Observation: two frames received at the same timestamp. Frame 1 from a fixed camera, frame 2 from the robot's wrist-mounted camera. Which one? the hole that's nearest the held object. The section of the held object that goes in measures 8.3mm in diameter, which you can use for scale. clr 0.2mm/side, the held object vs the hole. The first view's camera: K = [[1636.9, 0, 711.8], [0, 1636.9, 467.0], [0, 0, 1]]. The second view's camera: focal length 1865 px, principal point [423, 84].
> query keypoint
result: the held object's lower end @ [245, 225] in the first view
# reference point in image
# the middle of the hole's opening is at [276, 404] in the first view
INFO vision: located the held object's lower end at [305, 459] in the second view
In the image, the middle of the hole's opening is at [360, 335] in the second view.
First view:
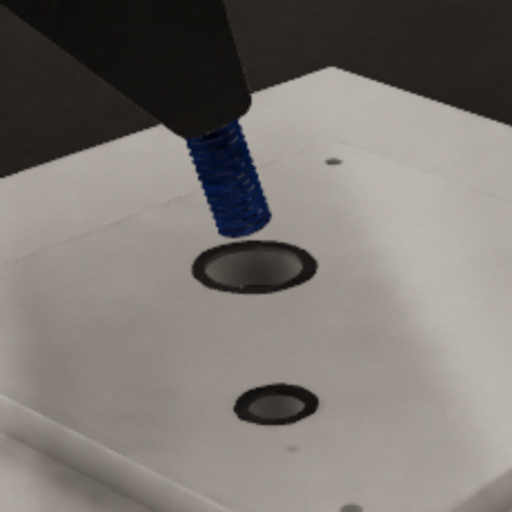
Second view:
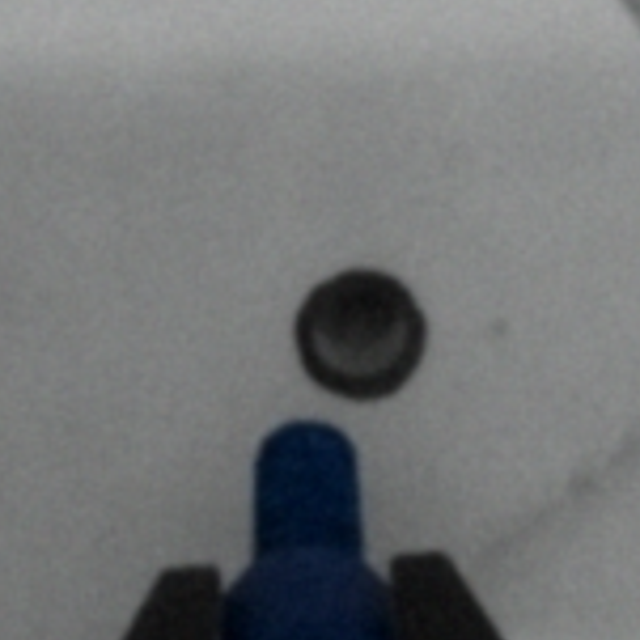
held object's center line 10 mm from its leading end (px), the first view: [225, 165]
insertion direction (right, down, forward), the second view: [-0.08, -0.15, 0.98]
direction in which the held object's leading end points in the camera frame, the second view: [-0.08, -0.37, 0.93]
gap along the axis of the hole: 28 mm
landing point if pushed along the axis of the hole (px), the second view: [300, 356]

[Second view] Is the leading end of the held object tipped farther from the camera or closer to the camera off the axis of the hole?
closer

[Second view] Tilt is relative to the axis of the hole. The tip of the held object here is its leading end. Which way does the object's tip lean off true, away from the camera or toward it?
Toward

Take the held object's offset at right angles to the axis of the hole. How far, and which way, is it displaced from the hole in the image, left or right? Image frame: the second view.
6 mm left
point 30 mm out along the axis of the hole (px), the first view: [263, 229]
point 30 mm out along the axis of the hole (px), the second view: [378, 442]

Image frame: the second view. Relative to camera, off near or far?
Far

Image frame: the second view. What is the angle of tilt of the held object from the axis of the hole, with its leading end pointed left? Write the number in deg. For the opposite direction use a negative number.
-1
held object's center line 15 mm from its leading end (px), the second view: [308, 571]
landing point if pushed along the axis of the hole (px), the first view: [258, 387]
